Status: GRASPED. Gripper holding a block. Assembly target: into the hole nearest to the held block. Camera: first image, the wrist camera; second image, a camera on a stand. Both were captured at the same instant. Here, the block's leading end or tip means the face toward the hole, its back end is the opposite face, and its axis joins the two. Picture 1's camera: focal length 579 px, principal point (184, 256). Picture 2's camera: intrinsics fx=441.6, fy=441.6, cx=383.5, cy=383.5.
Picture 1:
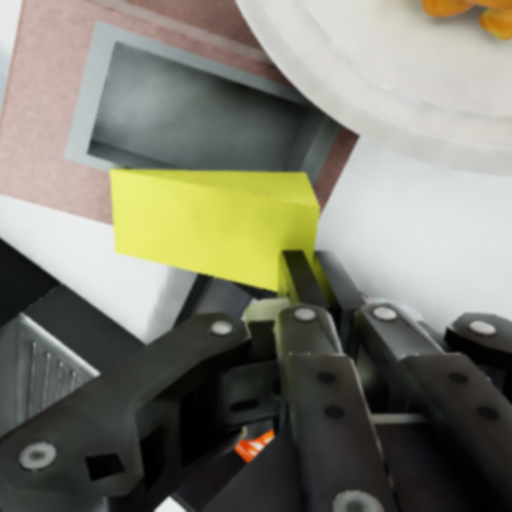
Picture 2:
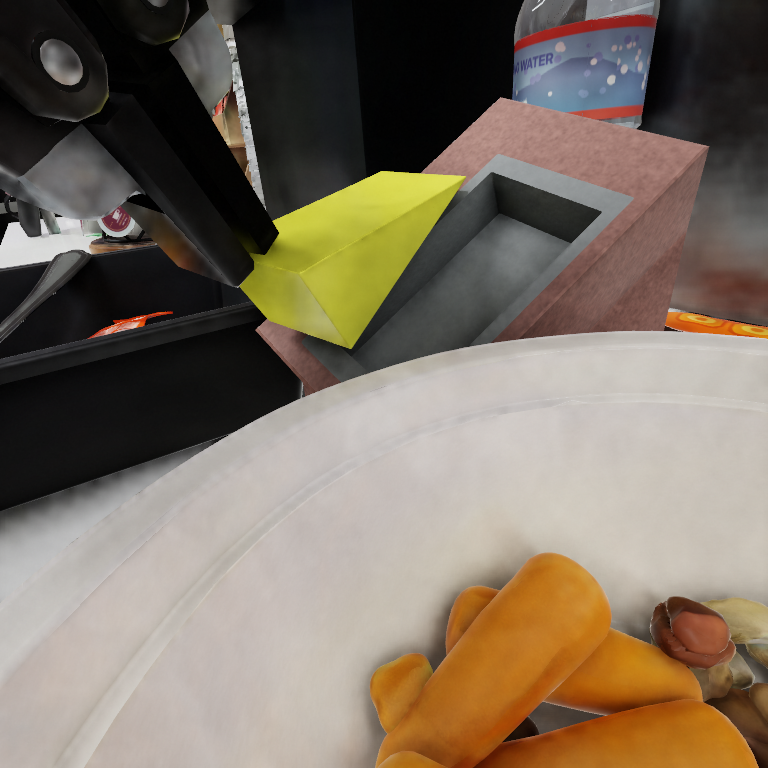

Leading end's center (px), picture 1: (206, 214)
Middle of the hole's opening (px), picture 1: (204, 134)
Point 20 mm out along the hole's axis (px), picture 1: (209, 155)
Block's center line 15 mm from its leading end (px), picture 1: (207, 234)
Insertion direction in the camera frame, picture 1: [-0.04, -0.49, 0.87]
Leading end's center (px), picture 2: (368, 248)
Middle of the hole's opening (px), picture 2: (453, 276)
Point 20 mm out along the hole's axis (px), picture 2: (432, 217)
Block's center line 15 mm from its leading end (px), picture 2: (347, 204)
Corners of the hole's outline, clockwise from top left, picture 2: (324, 332), (491, 170), (602, 211), (406, 407)
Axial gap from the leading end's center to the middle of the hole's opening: 5.9 mm
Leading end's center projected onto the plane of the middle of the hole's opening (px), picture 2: (376, 263)
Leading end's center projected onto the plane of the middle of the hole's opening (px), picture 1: (205, 206)

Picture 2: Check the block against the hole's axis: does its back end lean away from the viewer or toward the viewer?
Away

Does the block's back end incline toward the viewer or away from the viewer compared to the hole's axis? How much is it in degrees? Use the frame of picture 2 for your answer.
2.0° away

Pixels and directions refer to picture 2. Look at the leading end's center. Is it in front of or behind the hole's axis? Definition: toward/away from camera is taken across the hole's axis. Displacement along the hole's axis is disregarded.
Behind

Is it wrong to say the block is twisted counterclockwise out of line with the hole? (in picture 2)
No

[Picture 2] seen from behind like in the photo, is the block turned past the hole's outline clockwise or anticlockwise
anticlockwise

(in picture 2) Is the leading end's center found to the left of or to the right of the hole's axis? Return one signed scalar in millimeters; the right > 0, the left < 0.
-17.3

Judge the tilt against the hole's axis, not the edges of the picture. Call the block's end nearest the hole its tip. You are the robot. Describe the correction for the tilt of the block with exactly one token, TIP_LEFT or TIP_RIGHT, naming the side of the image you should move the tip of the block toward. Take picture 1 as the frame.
TIP_LEFT

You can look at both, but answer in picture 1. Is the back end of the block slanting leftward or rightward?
It slants leftward.
